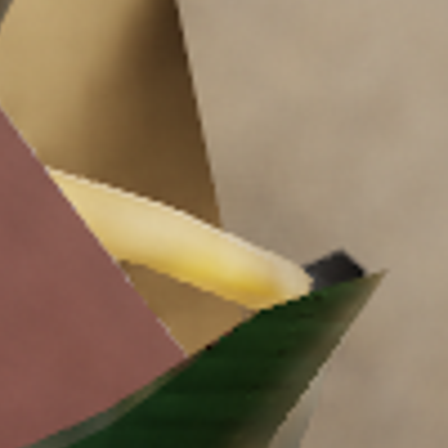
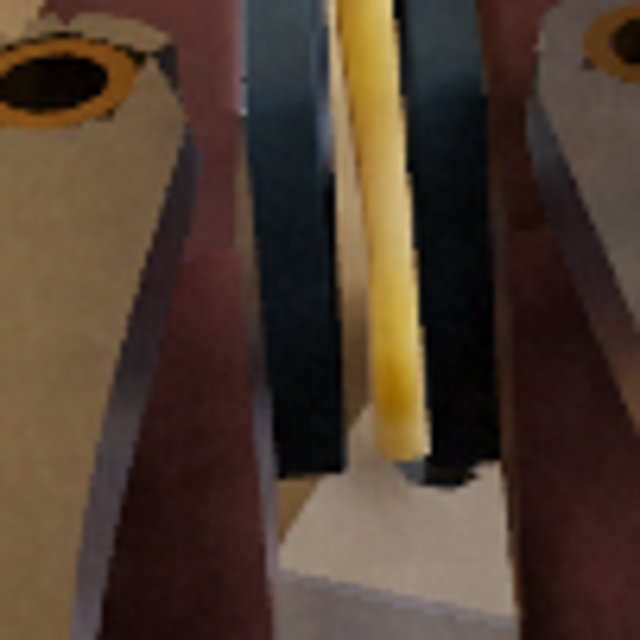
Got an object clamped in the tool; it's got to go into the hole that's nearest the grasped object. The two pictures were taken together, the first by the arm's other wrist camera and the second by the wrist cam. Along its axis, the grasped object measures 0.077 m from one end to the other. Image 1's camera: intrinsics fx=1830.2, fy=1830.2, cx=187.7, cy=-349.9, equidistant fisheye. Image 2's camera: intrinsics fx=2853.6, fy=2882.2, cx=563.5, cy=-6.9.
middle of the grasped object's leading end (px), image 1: (289,292)
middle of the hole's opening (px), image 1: (330,289)
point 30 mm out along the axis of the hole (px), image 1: (62,109)
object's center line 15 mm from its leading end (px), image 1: (140,232)
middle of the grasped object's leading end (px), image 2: (401,451)
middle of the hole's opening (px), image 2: (437,470)
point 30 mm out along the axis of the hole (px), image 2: (487,28)
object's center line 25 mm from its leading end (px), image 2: (385,85)
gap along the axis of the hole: 0.4 mm
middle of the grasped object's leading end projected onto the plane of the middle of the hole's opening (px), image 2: (400,456)
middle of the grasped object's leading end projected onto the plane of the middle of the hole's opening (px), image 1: (291,293)
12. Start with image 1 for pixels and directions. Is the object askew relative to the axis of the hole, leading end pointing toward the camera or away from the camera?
toward
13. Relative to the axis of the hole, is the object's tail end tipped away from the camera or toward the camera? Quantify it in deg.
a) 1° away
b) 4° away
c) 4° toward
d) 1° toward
b
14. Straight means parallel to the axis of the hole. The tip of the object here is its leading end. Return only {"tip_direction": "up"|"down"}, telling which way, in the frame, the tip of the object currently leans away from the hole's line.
{"tip_direction": "up"}
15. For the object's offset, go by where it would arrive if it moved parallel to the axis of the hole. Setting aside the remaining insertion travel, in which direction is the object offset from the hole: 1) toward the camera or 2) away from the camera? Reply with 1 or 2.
2
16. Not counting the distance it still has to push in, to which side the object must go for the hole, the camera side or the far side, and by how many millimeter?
To the camera side, 2.4 mm.
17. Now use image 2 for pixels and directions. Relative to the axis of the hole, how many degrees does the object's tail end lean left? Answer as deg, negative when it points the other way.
+8
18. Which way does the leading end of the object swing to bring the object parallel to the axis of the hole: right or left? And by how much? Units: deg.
left, 8°
